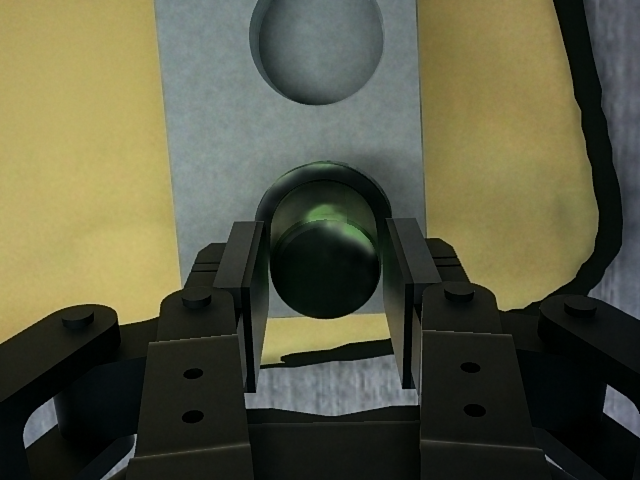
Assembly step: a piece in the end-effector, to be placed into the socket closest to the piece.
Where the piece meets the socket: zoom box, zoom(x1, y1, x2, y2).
zoom(220, 30, 520, 330)
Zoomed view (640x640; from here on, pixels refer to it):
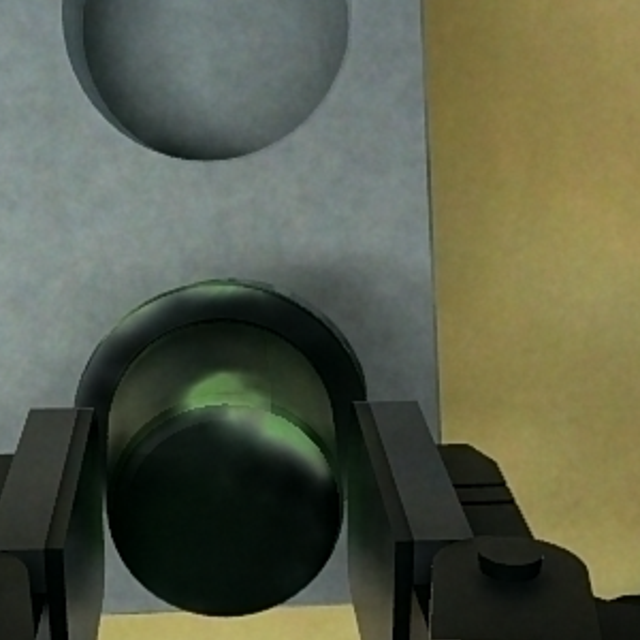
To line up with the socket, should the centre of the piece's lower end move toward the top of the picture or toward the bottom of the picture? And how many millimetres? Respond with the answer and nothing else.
2.4 mm down
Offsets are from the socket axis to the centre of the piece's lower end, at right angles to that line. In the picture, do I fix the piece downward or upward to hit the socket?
Fix it downward in the picture.
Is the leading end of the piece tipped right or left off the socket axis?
Left
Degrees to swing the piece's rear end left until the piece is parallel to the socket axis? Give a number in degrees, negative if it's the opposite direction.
4.6
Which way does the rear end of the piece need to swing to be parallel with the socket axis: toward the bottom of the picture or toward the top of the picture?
Up
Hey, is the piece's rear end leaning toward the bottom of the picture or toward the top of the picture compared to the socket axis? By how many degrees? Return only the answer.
9.6° down
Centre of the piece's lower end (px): (220, 425)
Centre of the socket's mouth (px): (231, 418)
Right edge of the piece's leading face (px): (367, 422)
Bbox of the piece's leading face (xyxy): [73, 281, 367, 559]
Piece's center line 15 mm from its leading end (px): (223, 468)
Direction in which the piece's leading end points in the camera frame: [-0.01, -0.32, 0.95]
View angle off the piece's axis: 18.1°
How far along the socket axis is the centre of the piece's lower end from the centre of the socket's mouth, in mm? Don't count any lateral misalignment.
Hard to tell when looking along the axis: roughly 17 to 38 mm. A side view would help.
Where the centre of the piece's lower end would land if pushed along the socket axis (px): (231, 400)
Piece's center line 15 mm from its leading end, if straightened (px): (211, 445)
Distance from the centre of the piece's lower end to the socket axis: 2.4 mm
